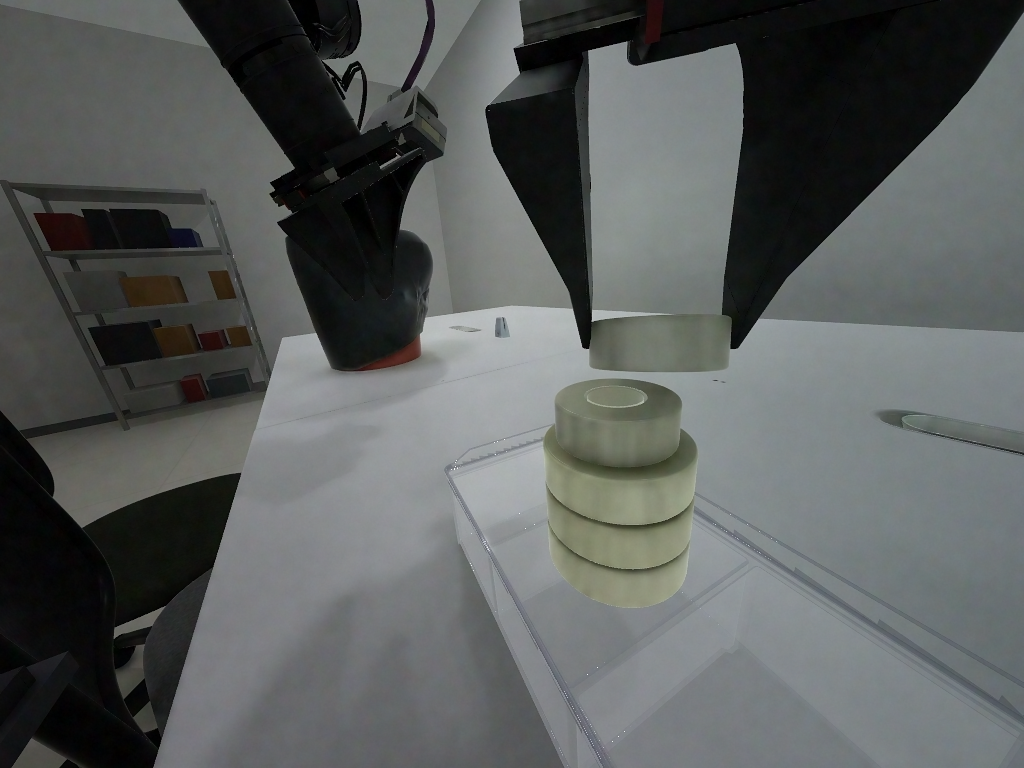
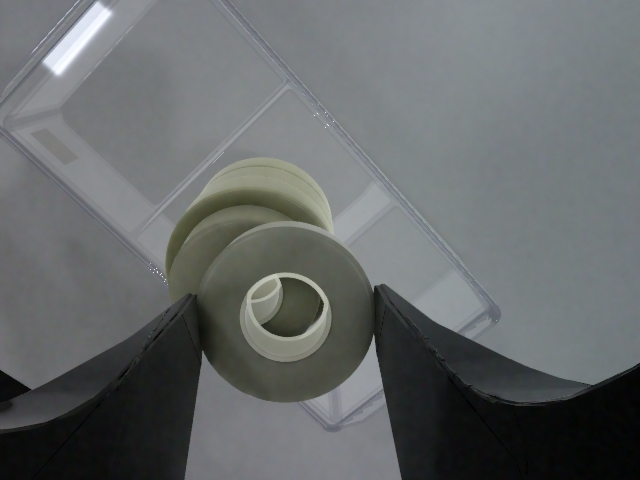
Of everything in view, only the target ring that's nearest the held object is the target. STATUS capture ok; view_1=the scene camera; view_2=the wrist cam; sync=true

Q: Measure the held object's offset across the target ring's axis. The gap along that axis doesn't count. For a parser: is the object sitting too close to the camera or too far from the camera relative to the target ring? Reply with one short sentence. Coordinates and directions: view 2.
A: It is too close to the camera.
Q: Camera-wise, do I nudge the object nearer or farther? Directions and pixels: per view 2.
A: farther
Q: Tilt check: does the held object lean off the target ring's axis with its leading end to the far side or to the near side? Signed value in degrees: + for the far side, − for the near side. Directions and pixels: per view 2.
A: 12
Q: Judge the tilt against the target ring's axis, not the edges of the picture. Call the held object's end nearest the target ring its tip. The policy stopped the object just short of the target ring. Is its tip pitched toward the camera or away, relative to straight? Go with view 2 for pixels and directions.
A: Its tip is pitched away from the camera.
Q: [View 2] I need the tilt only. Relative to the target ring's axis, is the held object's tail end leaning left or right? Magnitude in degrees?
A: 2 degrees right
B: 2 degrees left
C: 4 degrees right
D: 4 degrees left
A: B
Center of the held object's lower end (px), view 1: (653, 368)
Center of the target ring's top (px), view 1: (614, 395)
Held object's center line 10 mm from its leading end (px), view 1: (654, 341)
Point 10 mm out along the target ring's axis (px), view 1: (615, 371)
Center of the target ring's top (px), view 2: (244, 293)
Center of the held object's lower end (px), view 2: (287, 301)
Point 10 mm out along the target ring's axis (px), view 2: (240, 308)
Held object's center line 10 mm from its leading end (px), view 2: (286, 310)
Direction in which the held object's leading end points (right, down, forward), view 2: [-0.03, -0.13, 0.99]
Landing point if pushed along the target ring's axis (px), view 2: (288, 286)
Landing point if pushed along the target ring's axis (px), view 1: (652, 394)
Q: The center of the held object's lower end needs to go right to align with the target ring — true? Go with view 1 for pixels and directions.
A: No
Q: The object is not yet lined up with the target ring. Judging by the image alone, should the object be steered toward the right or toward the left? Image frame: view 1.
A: Toward the left
